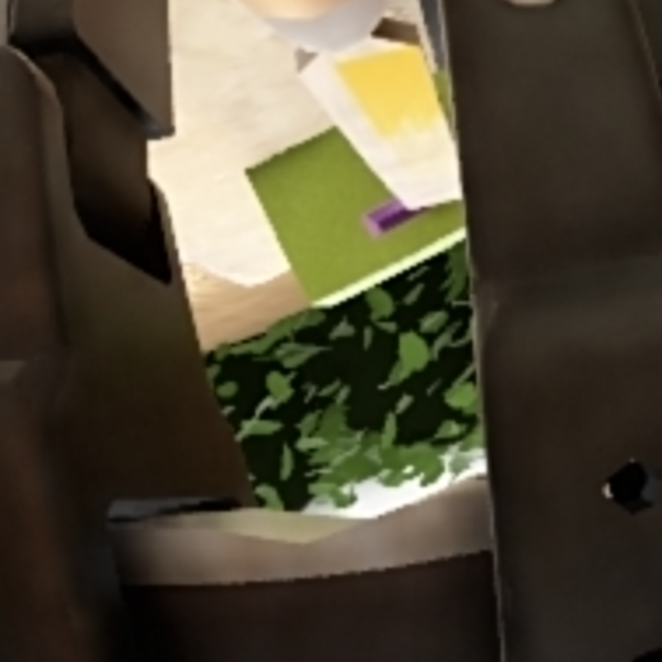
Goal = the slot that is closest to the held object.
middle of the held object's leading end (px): x=436, y=197
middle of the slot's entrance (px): x=402, y=209
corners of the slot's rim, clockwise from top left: x=366, y=215, x=427, y=182, x=439, y=202, x=377, y=235
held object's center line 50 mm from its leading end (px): x=423, y=173
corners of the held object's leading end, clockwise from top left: x=406, y=197, x=463, y=184, x=466, y=196, x=409, y=209
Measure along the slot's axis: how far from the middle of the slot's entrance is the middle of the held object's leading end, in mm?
Unclear when looking along the axis: probably 0 to 9 mm. A side view would help.
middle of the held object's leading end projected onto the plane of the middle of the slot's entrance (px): x=436, y=197
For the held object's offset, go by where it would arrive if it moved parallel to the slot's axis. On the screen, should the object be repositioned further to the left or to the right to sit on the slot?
It should be repositioned further to the left.
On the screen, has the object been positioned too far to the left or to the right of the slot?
It has been positioned too far to the right.
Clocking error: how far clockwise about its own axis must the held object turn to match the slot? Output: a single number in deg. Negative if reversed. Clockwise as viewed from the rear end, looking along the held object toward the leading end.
-16
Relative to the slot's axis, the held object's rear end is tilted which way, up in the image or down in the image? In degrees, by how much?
up, 1°
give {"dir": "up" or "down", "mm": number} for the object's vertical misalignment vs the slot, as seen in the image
{"dir": "up", "mm": 3.7}
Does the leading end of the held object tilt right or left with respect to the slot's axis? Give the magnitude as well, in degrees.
right, 1°
